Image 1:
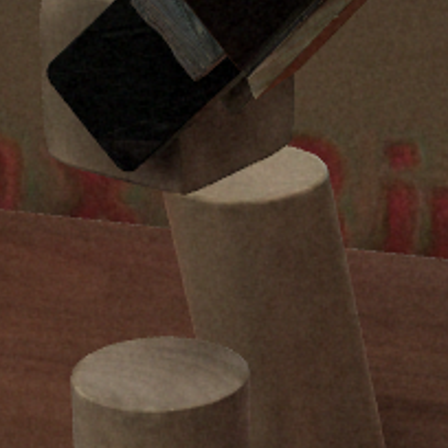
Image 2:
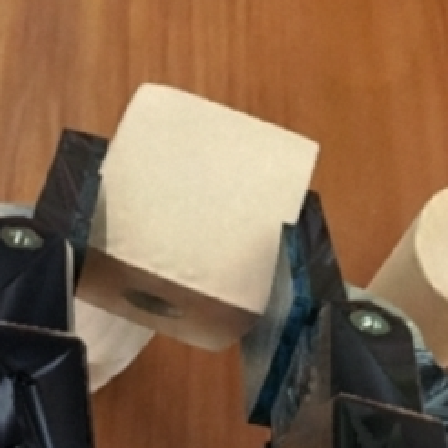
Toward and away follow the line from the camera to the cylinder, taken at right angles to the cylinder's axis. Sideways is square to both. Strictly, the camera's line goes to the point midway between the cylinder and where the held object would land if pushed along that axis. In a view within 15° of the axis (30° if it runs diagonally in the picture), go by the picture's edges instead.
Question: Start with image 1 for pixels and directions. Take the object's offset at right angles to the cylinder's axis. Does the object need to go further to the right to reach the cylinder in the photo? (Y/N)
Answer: N
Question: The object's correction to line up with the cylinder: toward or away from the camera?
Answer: Toward
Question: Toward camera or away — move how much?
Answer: 8.7 mm toward the camera.
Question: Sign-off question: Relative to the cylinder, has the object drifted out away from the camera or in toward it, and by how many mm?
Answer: Out away from the camera, 8.7 mm
